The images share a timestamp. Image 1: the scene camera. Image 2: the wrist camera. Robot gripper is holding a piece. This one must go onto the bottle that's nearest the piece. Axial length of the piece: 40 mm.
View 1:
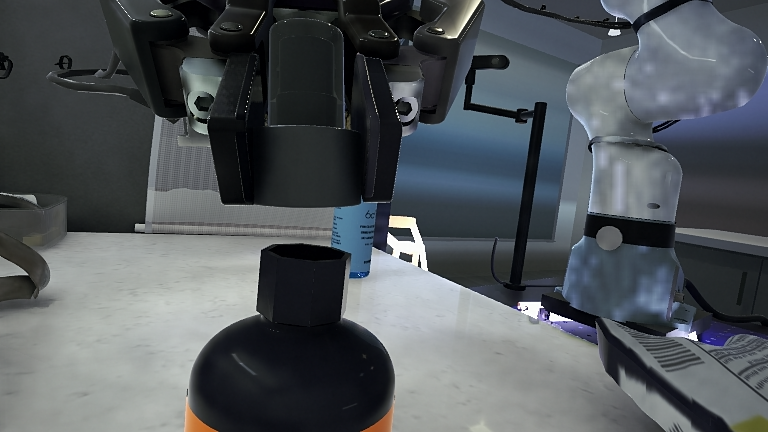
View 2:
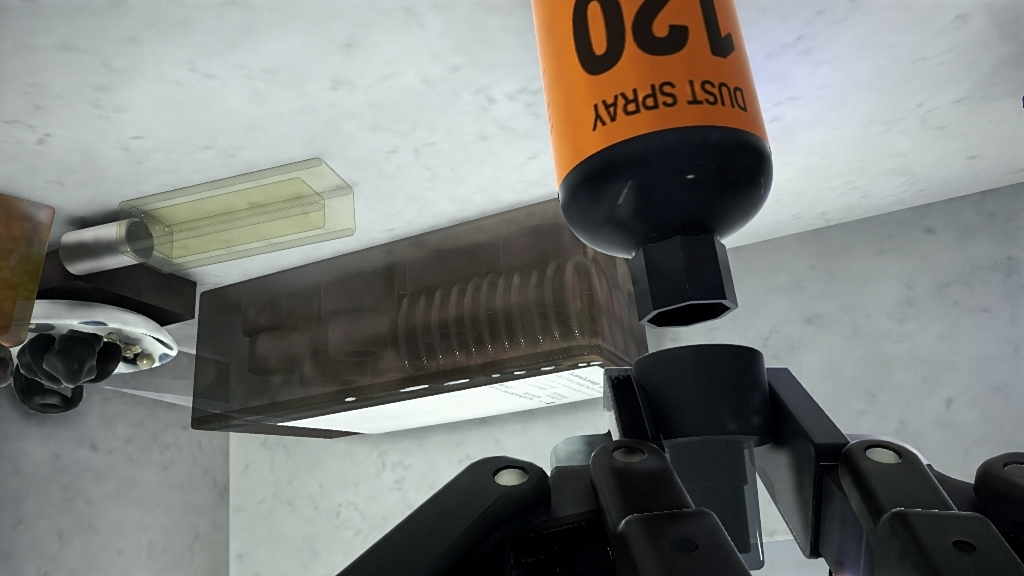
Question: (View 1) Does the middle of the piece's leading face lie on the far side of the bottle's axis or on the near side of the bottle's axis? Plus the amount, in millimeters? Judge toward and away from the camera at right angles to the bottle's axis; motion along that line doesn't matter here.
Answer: far side, 4.5 mm

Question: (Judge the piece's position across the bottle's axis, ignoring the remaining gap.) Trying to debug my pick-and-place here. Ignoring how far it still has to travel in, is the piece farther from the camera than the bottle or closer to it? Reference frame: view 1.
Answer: Farther

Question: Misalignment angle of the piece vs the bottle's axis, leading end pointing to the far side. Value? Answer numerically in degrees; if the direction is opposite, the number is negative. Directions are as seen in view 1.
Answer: -1

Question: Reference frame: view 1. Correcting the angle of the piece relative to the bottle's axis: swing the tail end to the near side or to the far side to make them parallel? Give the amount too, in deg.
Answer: near side, 1°

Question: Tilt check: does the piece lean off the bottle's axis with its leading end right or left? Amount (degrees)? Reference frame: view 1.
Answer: right, 5°

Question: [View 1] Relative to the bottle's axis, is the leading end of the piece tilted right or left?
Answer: right
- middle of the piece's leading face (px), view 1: (307, 204)
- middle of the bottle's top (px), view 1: (307, 251)
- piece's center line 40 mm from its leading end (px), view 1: (307, 30)
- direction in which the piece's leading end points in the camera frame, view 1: [-0.02, 1.00, 0.10]
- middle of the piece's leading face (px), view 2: (696, 359)
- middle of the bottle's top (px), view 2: (687, 315)
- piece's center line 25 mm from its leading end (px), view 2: (710, 486)
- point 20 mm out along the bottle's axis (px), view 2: (705, 408)
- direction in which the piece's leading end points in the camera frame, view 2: [-0.02, -0.94, 0.34]
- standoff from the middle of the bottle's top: 10.7 mm
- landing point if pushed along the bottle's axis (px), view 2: (686, 309)
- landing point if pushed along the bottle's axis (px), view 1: (303, 247)

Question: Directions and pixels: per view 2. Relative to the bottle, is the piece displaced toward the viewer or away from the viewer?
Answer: Toward the viewer

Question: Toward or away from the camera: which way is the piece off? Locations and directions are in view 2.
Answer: Toward the camera
